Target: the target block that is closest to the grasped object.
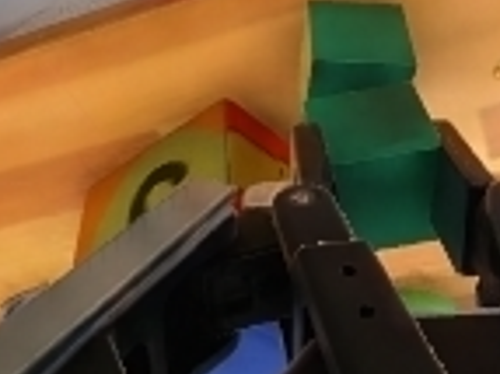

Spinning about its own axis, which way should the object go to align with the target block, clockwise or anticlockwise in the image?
It should go clockwise.
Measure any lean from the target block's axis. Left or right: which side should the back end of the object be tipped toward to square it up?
Left
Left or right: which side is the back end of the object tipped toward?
Right
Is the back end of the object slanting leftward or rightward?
It slants rightward.
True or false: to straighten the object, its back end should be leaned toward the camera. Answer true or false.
false
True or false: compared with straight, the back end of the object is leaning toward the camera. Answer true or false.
true
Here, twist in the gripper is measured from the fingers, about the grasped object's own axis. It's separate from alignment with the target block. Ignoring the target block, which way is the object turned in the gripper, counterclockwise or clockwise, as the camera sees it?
It's turned counterclockwise in the gripper.
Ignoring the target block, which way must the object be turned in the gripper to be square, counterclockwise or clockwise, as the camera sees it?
It must be turned clockwise in the gripper.
